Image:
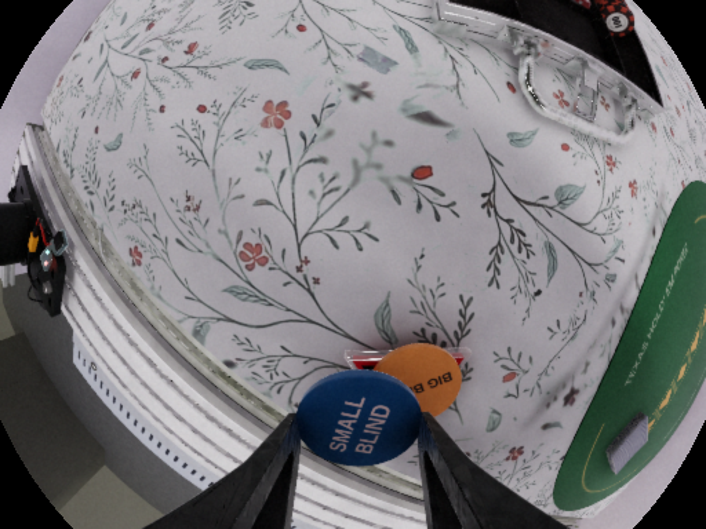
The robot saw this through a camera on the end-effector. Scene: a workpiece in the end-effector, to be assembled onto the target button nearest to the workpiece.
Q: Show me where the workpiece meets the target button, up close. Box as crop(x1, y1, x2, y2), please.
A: crop(150, 159, 520, 529)
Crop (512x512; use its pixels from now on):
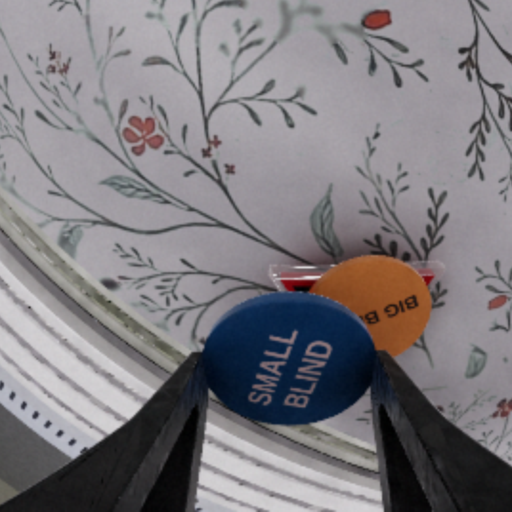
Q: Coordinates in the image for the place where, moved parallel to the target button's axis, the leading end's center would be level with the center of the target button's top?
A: (291, 306)
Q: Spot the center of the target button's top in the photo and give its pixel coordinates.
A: (369, 319)
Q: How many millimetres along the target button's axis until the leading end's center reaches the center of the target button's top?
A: 30.2 mm
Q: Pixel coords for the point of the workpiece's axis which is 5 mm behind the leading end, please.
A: (289, 371)
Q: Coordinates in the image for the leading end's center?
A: (289, 360)
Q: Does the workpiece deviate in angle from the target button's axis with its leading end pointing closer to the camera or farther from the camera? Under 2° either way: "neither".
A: neither
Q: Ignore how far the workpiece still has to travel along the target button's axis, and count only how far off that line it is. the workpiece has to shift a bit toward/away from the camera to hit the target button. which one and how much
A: away, 10.9 mm
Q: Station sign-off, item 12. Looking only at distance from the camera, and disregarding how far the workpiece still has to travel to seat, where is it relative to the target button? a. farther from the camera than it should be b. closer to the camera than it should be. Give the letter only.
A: b
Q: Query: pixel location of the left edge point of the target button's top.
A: (303, 329)
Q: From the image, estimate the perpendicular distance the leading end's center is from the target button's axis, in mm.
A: 29.6 mm
